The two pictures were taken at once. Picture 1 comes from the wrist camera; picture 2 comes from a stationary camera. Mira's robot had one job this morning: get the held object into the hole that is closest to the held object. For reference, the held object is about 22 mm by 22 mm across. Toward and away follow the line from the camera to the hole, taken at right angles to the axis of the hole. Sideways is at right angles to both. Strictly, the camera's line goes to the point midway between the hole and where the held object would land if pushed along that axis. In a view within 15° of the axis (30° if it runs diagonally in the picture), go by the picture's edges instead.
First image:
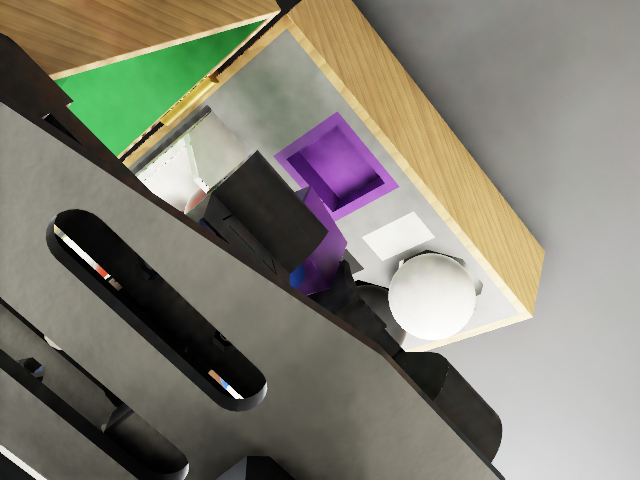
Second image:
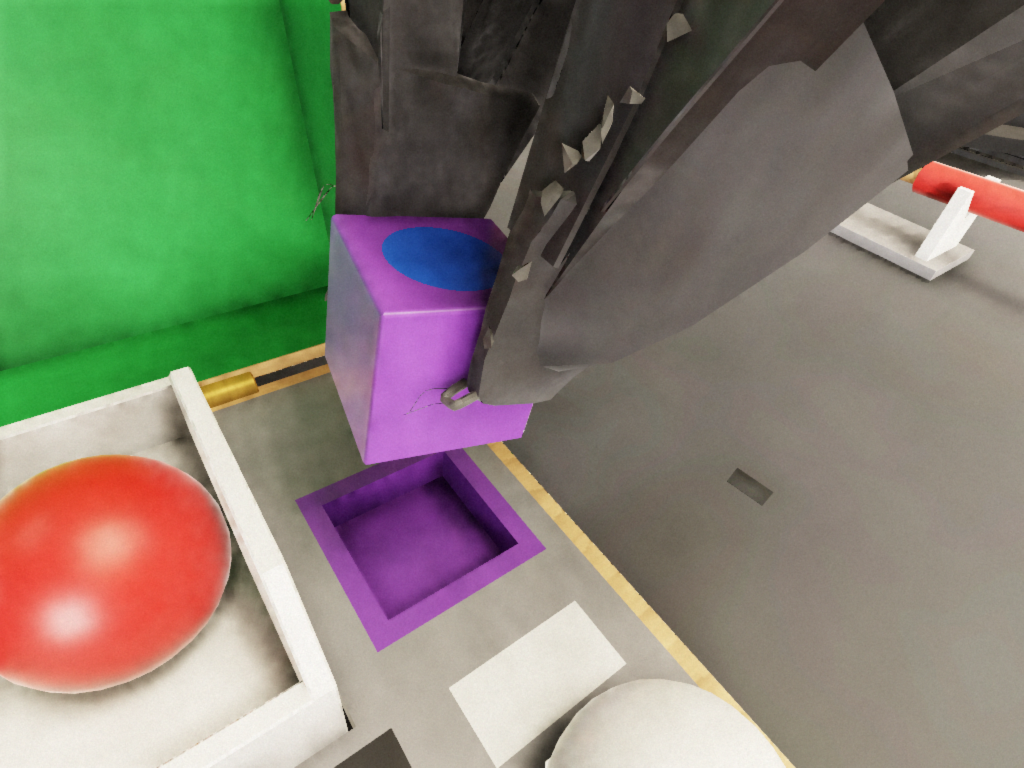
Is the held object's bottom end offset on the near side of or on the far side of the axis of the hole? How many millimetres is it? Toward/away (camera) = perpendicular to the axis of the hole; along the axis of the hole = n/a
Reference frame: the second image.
0.0 mm
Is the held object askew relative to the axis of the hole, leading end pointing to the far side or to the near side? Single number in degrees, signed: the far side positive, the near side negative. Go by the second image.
-3
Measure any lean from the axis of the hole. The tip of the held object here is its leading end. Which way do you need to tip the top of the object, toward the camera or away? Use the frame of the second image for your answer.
toward
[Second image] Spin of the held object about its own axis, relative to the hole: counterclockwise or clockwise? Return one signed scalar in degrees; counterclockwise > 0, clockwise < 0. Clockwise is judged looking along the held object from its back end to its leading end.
-10
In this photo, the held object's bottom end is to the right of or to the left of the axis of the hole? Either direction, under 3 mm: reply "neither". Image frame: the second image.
neither
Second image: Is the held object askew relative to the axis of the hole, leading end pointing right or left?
Left
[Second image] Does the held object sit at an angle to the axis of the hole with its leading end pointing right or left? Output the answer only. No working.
Left
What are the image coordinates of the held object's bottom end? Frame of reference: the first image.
[300, 225]
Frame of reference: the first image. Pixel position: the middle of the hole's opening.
[334, 171]
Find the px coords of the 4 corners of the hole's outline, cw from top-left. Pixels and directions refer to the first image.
[286, 158], [337, 124], [385, 184], [332, 212]
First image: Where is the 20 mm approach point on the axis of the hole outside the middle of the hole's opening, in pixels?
[312, 204]
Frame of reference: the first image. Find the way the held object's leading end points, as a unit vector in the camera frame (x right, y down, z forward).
[0.25, -0.57, 0.79]
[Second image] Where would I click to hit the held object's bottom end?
[421, 397]
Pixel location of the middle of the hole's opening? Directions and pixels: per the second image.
[419, 524]
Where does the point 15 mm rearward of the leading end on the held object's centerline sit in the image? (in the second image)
[437, 307]
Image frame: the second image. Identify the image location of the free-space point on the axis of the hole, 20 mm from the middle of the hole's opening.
[419, 448]
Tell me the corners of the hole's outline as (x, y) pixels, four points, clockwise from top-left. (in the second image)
[322, 503], [444, 450], [519, 545], [387, 621]
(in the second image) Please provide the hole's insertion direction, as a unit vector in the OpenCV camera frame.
[-0.10, 0.74, 0.67]
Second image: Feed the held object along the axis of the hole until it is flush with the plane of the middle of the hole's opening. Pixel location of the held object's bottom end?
[421, 524]
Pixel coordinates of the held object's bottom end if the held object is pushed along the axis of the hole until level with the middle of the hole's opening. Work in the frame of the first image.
[335, 171]
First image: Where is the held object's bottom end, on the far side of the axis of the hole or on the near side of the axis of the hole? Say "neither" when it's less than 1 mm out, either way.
neither
